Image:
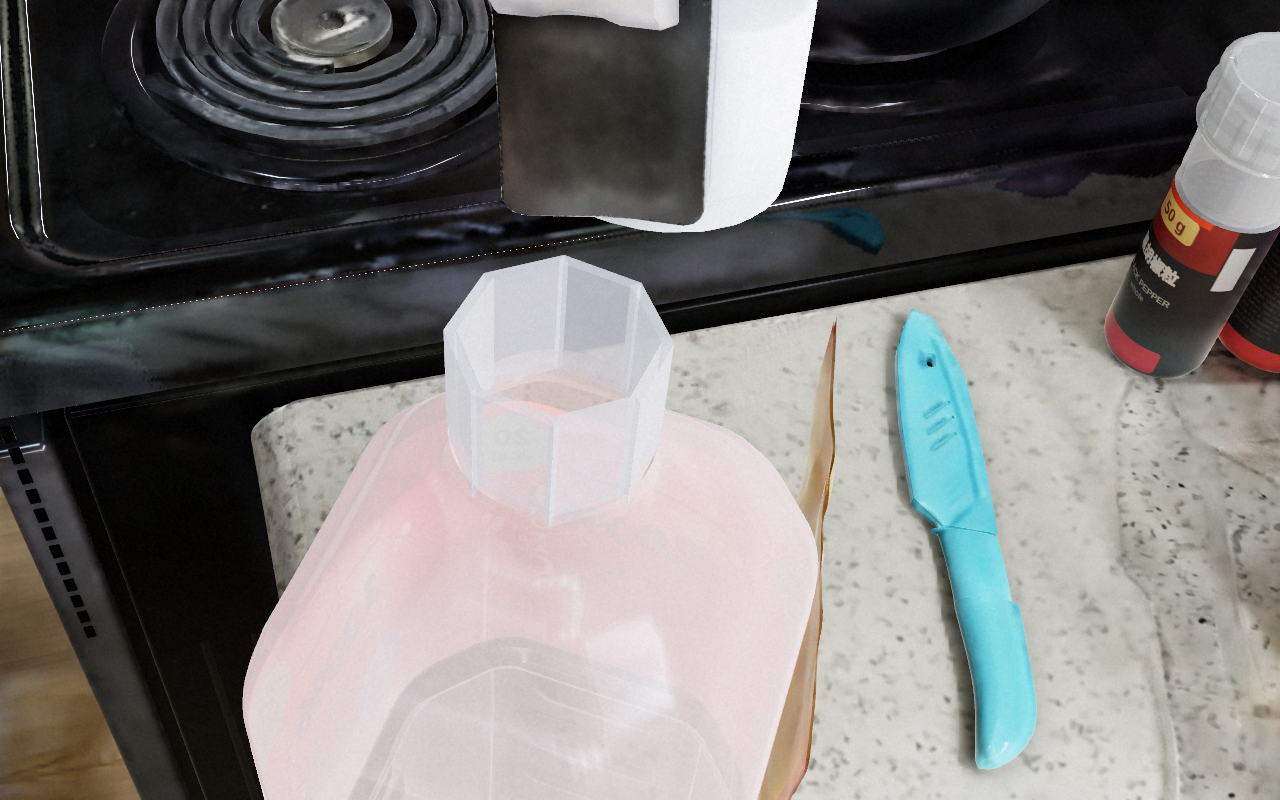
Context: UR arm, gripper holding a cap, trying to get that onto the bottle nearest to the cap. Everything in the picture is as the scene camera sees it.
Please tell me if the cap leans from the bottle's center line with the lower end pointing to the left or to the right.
Left

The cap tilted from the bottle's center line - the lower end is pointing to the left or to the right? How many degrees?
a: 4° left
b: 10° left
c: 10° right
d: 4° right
a

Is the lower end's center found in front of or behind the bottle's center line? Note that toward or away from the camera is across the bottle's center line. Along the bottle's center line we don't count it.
Behind

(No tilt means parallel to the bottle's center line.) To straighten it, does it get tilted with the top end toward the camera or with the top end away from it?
Top toward

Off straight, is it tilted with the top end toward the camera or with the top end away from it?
Top away
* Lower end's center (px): [649, 150]
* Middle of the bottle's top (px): [559, 336]
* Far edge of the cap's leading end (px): [651, 79]
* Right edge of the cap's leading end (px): [786, 171]
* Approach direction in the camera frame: [-0.08, 0.64, 0.77]
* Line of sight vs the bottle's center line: 42°
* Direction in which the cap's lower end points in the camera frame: [-0.15, 0.73, 0.67]
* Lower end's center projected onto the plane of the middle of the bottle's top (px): [637, 253]
